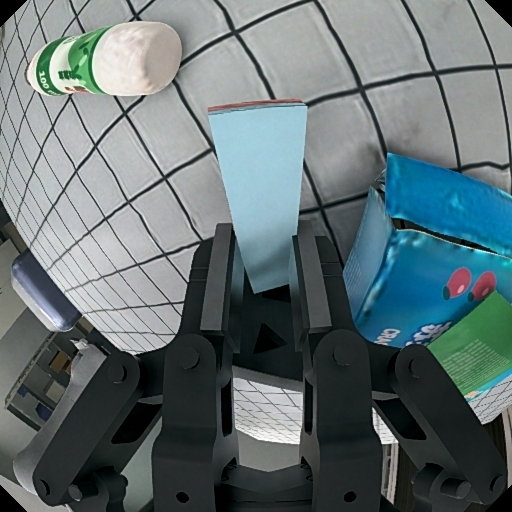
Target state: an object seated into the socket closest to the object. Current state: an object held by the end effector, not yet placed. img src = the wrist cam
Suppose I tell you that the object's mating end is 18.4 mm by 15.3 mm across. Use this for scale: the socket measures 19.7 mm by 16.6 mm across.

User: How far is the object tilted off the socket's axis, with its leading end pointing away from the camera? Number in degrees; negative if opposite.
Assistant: 12
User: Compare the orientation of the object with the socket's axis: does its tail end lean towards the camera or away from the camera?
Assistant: Towards
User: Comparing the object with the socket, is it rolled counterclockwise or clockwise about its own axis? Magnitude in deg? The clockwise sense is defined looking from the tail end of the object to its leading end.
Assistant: 30 deg counterclockwise
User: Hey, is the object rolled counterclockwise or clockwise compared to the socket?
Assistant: Counterclockwise
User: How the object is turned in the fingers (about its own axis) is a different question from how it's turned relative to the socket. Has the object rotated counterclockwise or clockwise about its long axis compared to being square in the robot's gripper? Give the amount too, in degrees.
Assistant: 15 deg counterclockwise
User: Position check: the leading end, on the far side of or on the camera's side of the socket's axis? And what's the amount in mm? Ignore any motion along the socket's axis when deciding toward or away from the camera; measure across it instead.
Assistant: 3.4 mm to the far side
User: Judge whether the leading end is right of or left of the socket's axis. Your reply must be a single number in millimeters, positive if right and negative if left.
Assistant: -6.6
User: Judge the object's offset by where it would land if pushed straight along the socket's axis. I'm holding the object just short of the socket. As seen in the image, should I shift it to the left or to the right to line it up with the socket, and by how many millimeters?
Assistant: To the right, 6.6 mm
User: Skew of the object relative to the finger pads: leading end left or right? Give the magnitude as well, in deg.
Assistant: 0 deg
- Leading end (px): [267, 272]
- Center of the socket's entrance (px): [282, 284]
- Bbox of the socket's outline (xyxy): [255, 265, 306, 304]
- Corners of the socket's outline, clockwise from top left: [265, 265], [306, 272], [300, 304], [255, 295]
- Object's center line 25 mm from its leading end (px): [266, 244]
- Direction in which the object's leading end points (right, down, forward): [0.06, 0.44, 0.89]
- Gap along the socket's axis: 3.6 mm
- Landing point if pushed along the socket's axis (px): [267, 277]
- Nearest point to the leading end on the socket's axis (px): [282, 279]
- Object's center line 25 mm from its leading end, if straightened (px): [266, 232]
